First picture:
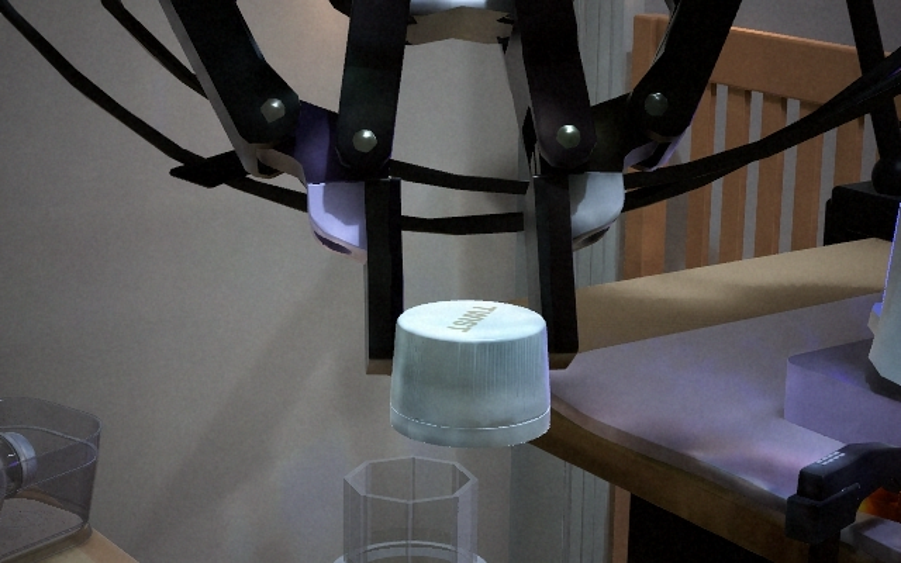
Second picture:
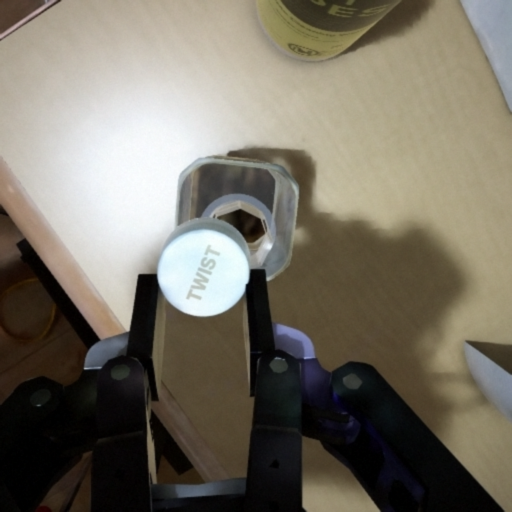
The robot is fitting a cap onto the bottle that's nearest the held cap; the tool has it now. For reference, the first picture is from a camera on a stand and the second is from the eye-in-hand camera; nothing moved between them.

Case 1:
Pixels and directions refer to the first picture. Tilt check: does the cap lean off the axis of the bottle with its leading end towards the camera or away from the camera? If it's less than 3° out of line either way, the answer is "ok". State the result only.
ok
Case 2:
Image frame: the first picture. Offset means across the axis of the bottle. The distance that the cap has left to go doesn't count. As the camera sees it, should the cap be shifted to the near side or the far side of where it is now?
the near side
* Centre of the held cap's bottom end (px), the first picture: (469, 421)
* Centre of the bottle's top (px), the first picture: (411, 478)
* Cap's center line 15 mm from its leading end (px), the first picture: (471, 350)
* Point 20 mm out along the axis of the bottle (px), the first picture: (412, 383)
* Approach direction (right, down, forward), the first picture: [-0.01, 0.97, 0.26]
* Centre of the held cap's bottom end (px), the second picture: (205, 260)
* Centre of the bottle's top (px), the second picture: (238, 240)
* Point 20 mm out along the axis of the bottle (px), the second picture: (239, 249)
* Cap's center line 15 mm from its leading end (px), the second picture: (203, 270)
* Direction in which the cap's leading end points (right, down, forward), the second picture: [-0.05, -0.20, 0.98]
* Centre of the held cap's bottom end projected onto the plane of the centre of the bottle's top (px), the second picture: (206, 255)
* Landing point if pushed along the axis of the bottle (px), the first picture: (469, 467)
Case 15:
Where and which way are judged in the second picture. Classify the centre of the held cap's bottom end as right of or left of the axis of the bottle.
Left
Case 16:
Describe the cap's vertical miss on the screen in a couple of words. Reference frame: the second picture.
Too far down
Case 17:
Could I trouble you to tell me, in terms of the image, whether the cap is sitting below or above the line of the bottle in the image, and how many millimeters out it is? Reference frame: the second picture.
Below, 5.7 mm
